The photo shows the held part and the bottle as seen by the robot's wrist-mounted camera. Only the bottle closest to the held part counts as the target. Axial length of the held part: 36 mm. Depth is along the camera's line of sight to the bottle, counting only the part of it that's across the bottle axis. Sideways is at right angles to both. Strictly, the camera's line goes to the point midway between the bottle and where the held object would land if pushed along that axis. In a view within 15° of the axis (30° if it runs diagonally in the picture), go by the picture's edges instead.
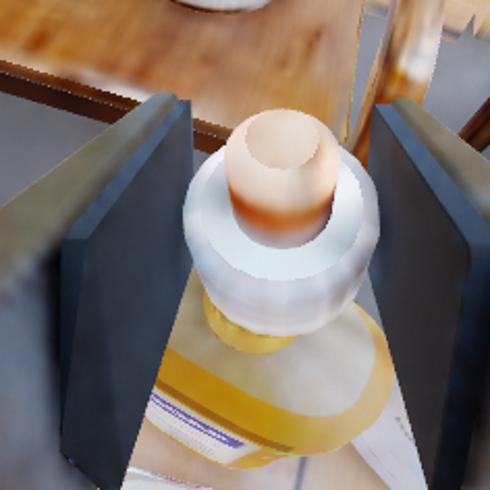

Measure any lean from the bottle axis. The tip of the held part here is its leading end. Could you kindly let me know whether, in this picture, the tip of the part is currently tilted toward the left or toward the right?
The tip is tilted toward the right.
